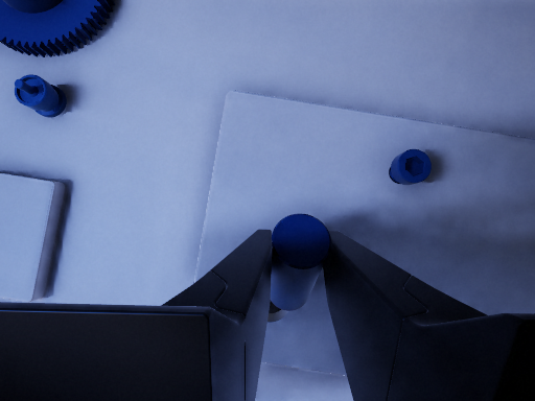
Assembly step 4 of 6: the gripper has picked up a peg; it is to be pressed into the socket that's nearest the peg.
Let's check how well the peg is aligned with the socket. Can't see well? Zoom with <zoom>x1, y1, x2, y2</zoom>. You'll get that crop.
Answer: <zoom>170, 181, 390, 401</zoom>
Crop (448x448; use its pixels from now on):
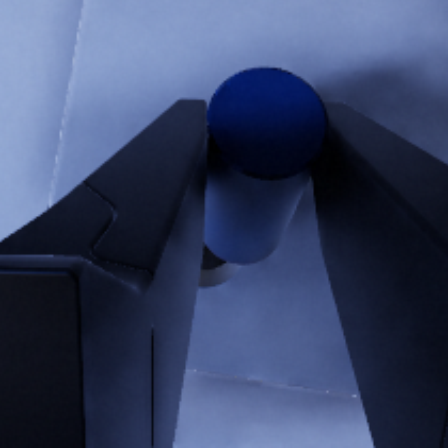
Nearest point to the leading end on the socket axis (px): (204, 250)
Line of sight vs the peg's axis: 16°
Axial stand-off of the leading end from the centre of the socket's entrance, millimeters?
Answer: Hard to tell when looking along the axis: probably 2 to 18 mm. A side view would settle it.
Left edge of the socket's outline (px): (159, 243)
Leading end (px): (241, 221)
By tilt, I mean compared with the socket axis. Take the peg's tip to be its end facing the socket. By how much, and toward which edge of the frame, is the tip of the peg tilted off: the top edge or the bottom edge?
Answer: 25° toward the bottom edge
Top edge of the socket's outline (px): (203, 199)
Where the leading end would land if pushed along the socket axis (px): (239, 216)
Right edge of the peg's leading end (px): (284, 221)
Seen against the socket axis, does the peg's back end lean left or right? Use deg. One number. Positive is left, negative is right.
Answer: -1
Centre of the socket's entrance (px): (203, 243)
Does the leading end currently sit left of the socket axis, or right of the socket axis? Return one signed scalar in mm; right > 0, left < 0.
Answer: 6.8
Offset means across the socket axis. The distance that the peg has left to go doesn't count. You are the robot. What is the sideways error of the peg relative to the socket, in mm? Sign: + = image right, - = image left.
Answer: +6.8 mm
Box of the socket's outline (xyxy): [160, 199, 247, 287]
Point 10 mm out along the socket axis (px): (204, 254)
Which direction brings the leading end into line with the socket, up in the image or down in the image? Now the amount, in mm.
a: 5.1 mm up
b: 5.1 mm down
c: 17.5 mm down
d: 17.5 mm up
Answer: b
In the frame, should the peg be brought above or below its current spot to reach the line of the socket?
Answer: Below
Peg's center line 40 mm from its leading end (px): (261, 145)
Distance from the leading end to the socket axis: 8.5 mm
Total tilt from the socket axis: 25°
